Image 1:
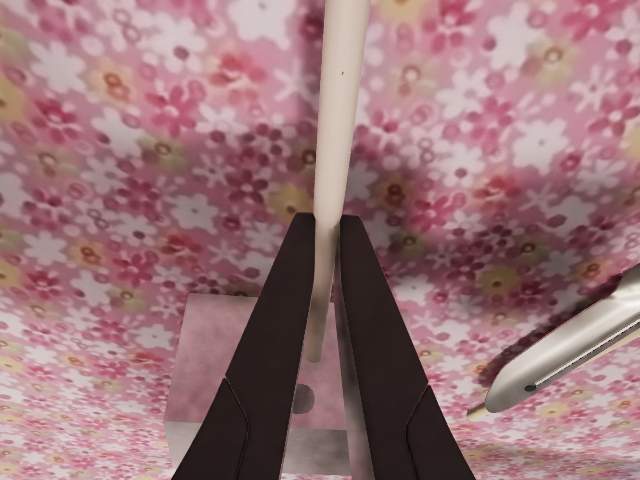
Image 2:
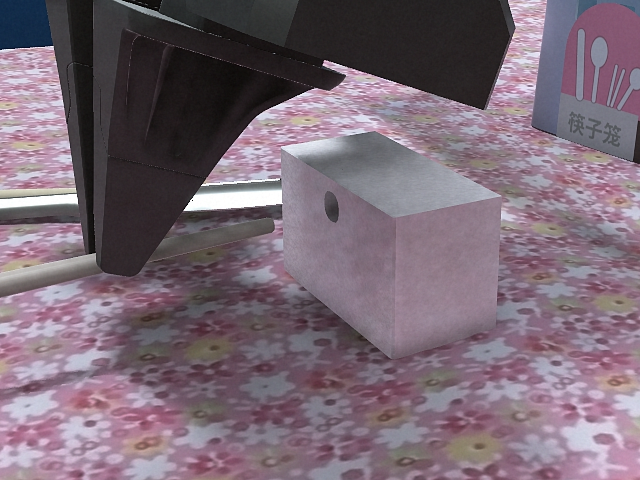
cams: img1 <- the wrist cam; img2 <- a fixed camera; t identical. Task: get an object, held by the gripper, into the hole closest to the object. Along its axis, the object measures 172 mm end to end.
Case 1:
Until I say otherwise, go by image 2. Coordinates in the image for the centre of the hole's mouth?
(331, 206)

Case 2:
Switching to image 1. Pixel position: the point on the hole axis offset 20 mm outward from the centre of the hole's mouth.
(305, 363)

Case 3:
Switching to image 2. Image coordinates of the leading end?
(271, 224)

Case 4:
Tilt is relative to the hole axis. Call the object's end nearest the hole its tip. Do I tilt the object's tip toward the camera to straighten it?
Yes.

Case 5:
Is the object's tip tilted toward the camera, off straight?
No.

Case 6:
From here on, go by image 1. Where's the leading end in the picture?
(313, 356)

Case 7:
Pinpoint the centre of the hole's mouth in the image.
(298, 398)

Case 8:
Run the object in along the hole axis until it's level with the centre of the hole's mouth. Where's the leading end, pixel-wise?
(306, 389)

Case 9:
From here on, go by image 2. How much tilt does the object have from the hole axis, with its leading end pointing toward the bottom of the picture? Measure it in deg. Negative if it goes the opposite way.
-1

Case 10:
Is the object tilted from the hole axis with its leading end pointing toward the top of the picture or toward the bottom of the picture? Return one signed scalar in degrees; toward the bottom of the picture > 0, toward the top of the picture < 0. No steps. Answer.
-1

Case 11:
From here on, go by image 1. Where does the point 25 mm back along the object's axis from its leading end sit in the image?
(318, 300)

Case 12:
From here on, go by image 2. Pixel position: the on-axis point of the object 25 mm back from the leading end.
(192, 242)

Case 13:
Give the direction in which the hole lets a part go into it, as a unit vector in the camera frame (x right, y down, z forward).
[0.89, -0.18, 0.42]

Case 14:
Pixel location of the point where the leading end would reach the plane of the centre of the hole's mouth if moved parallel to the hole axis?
(328, 213)

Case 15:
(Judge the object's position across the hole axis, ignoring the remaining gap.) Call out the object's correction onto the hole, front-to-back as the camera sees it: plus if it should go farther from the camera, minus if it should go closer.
-3.3 mm

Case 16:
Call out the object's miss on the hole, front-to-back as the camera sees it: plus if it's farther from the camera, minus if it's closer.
+3.3 mm

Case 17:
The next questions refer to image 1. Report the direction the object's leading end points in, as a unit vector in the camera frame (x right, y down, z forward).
[-0.06, 0.67, 0.74]
